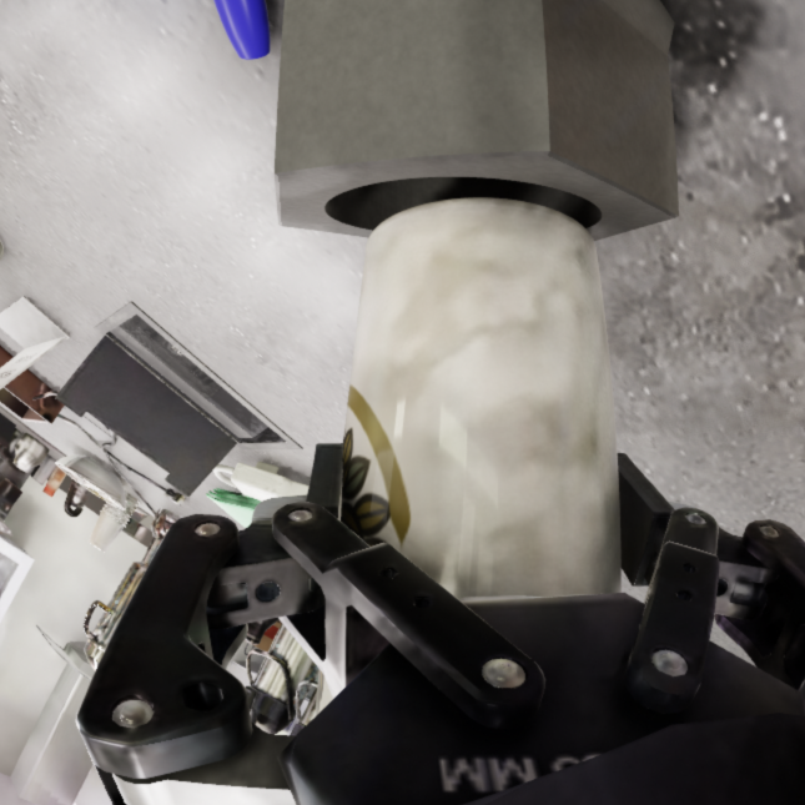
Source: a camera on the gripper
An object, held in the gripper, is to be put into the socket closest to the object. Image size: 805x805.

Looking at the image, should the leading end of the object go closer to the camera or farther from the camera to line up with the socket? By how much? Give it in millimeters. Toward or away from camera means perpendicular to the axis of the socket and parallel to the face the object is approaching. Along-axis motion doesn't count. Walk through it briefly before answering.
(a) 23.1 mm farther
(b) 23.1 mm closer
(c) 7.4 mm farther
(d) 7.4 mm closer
Leading end at x=480, y=243, socket at x=463, y=214
Gap along the axis ≈ 6.9 mm
Pushed straight in, it lands at x=481, y=220
Its miss has a component of 5.5 px farther from the camera
Scale that way ≈ 0.74 px/mm
Offset = 5.5 / 0.74 = 7.4 mm
=> d

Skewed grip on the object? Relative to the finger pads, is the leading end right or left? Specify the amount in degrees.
0 deg

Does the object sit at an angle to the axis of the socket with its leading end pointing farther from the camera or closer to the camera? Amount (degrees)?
farther, 12 deg

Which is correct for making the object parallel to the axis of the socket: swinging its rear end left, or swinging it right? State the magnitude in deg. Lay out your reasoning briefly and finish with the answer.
Leading end at x=480, y=243
50 mm back along its center line: x=480, y=415
If it were straight, that would be at x=476, y=415
The difference has a component of 3.7 px right
At about 3.54 px/mm, that's 3.7 / 3.54 = 1.0 mm
Its rear end leans asin(1.0 / 50) = 1° that way, so its leading end points left
=> left, 1 deg

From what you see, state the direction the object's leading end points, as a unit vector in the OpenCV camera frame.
[0.03, -1.00, 0.03]

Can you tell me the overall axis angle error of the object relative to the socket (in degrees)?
12 deg
